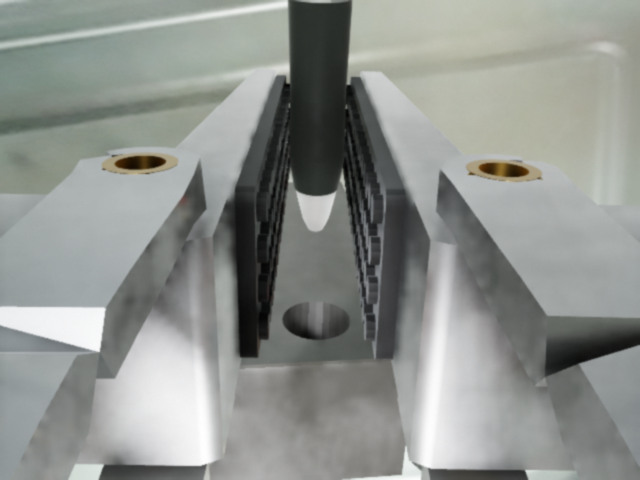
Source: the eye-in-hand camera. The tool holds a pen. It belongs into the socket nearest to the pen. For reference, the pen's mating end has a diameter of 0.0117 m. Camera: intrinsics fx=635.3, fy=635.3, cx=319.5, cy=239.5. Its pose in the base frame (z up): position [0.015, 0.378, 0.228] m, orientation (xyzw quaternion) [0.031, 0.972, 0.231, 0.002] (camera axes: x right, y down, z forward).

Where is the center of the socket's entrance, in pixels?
(316, 319)

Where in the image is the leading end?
(315, 228)

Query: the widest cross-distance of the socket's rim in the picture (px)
68 px

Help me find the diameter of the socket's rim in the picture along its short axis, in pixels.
38 px

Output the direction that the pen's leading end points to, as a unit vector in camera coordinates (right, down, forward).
[-0.02, 0.87, 0.49]

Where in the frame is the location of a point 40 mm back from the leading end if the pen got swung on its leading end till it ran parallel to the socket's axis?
(321, 40)

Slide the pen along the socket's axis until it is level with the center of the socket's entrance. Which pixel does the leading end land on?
(312, 323)

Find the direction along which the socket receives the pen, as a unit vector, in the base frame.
[0.10, 1.00, 0.00]

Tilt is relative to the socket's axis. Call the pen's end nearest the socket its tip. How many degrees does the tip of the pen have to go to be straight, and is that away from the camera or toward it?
3°, toward the camera

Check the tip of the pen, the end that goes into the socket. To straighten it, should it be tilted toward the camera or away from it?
Toward the camera

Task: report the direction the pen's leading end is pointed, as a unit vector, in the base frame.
[0.08, 1.00, -0.05]

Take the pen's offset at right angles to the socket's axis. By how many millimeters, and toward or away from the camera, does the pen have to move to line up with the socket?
2 mm away from the camera.

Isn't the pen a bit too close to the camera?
Yes

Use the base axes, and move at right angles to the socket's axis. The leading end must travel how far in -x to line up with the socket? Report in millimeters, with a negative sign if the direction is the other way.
+1
